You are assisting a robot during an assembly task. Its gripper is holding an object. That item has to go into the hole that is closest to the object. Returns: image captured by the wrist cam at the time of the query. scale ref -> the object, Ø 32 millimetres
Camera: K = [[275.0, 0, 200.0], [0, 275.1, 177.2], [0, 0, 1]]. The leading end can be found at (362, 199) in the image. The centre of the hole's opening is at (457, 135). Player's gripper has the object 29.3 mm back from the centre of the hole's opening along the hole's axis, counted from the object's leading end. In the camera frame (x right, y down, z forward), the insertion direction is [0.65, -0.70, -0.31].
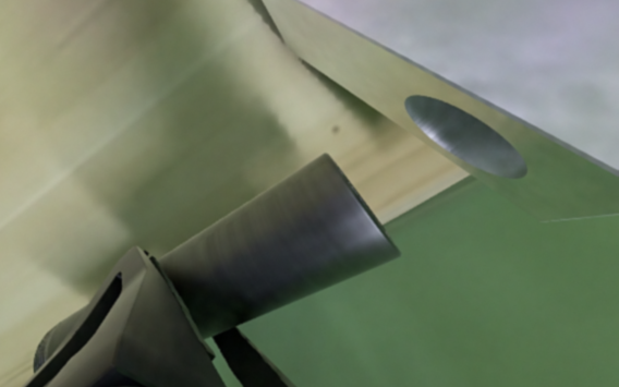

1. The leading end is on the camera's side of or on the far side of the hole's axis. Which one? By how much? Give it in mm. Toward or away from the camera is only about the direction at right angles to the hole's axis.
13.6 mm to the camera's side

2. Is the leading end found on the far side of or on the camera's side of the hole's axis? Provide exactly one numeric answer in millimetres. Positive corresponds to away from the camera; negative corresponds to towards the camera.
-13.6
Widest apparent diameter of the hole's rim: 141 px
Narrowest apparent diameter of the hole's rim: 43 px
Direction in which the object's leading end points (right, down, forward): [0.73, -0.55, -0.41]

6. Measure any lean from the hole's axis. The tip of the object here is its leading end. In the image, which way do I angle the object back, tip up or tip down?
Tip up

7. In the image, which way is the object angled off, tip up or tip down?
Tip down
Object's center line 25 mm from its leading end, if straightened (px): (292, 256)
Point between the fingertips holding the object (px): (165, 283)
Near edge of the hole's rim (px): (479, 119)

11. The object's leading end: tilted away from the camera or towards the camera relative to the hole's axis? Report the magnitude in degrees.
2° towards

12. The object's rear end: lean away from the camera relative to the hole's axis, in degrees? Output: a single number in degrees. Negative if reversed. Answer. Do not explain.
2
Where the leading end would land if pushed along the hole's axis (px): (465, 116)
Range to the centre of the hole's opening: 10.4 cm
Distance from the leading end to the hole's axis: 13.8 mm
